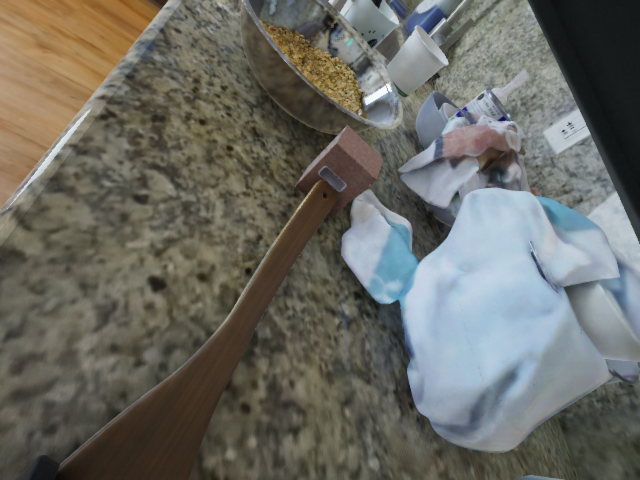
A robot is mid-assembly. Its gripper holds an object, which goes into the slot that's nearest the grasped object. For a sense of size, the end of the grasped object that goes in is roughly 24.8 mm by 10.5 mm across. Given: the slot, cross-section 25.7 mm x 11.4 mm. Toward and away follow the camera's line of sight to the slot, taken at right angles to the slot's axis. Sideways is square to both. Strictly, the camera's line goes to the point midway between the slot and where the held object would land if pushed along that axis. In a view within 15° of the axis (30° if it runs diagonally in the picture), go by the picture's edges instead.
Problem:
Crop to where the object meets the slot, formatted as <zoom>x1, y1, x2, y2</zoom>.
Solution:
<zoom>260, 130, 380, 250</zoom>
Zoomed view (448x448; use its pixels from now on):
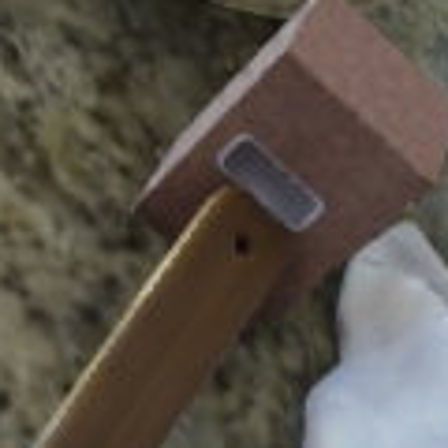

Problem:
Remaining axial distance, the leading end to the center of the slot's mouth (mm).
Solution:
1.9 mm

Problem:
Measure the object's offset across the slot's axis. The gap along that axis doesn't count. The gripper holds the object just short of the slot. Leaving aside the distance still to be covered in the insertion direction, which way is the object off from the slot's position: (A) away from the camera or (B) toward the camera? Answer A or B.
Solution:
A

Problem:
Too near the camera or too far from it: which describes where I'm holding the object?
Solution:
Too far from it.

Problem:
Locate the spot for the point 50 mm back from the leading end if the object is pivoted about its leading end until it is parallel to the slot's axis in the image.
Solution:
(197, 327)

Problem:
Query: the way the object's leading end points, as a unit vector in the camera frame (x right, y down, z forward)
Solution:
[0.35, -0.60, 0.72]

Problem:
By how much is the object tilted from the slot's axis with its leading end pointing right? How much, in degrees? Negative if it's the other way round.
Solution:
3.8

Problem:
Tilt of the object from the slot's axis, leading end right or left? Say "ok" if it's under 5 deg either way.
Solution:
ok

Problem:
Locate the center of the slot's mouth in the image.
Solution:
(269, 183)

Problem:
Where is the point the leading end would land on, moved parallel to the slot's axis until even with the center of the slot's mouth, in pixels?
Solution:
(257, 213)

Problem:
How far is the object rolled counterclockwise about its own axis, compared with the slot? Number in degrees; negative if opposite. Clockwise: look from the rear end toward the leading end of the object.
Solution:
-8.1

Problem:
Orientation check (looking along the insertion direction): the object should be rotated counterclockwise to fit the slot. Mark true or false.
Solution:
True

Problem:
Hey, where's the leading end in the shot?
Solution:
(255, 216)

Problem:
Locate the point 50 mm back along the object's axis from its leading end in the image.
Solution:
(183, 323)
